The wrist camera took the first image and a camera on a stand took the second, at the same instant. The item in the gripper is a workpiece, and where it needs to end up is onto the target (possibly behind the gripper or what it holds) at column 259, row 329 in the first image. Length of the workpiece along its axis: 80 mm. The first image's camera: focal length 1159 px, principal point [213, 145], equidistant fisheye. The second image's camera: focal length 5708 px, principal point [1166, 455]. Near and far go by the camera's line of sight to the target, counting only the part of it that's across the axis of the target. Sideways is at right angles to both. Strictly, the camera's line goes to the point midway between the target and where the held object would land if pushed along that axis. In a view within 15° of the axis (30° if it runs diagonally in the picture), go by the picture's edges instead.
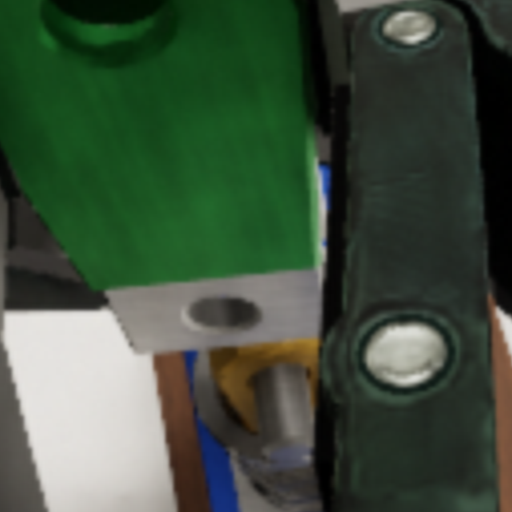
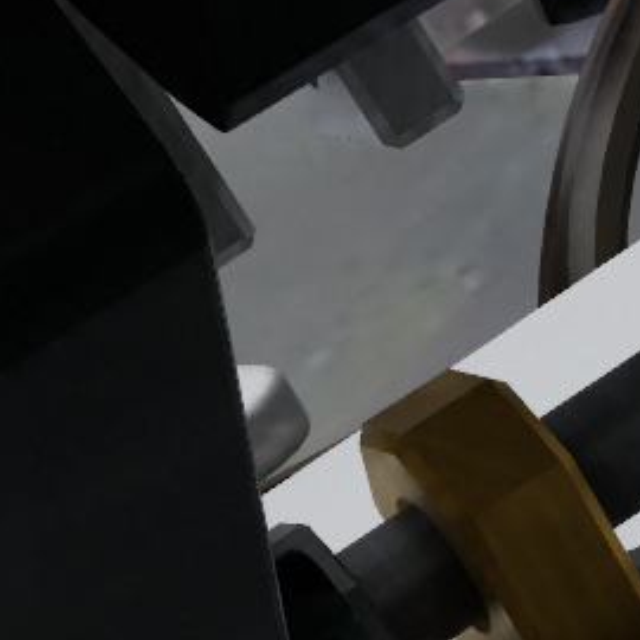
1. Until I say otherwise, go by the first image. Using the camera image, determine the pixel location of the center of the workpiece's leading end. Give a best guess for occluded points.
[231, 281]
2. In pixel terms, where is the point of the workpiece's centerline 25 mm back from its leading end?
[195, 173]
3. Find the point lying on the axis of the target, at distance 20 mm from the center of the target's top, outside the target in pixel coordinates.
[224, 263]
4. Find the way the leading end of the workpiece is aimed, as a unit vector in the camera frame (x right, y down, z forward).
[0.18, 0.58, 0.79]
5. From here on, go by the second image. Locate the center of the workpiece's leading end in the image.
[295, 189]
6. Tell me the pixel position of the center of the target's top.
[425, 400]
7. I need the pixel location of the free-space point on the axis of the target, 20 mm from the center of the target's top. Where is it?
[251, 110]
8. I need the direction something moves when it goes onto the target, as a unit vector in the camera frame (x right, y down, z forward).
[0.46, 0.83, 0.30]
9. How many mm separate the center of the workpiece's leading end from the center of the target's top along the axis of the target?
15 mm
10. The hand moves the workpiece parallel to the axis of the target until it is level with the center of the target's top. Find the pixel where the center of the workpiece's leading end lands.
[423, 403]
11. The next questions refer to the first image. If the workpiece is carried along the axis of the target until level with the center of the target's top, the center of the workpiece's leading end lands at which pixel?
[257, 328]
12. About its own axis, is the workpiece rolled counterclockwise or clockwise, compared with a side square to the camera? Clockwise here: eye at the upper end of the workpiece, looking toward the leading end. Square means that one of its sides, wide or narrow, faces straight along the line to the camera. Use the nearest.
Clockwise
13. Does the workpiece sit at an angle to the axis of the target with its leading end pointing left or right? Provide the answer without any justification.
Left
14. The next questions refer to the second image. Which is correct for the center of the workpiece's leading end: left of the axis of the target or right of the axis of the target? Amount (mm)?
0 mm
